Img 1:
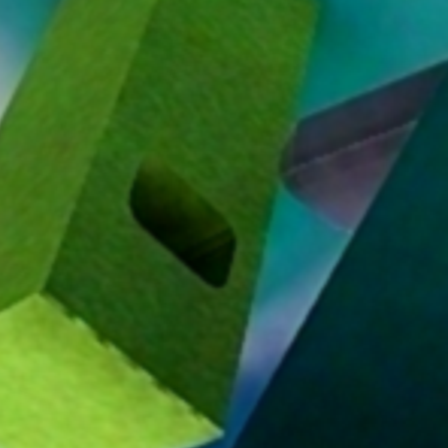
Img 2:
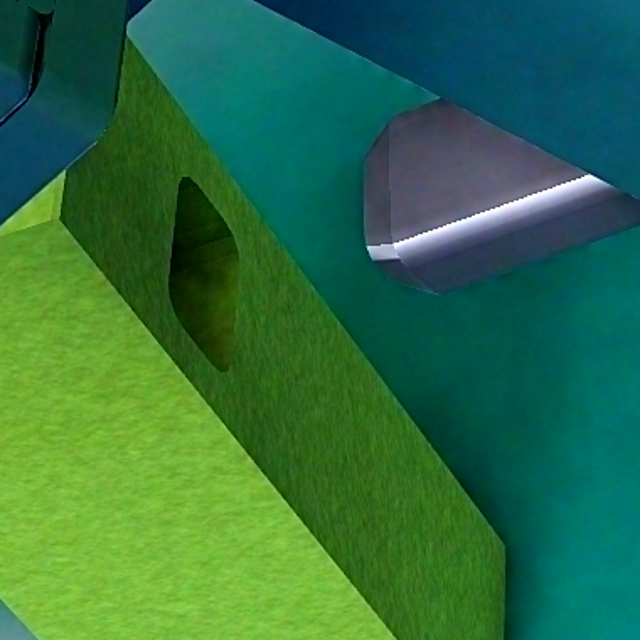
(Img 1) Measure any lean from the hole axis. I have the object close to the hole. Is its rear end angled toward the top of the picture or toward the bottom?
Bottom
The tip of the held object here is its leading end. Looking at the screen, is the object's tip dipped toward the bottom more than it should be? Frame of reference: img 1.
No
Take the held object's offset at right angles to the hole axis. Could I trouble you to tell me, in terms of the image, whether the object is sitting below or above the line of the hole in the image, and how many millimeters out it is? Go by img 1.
Below, 3.6 mm
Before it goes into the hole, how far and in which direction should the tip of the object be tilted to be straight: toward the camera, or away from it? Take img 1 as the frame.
2.9° toward the camera
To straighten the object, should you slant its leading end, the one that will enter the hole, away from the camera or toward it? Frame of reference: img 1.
toward
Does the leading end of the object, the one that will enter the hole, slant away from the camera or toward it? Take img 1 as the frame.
away
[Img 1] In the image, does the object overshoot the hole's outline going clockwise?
No.
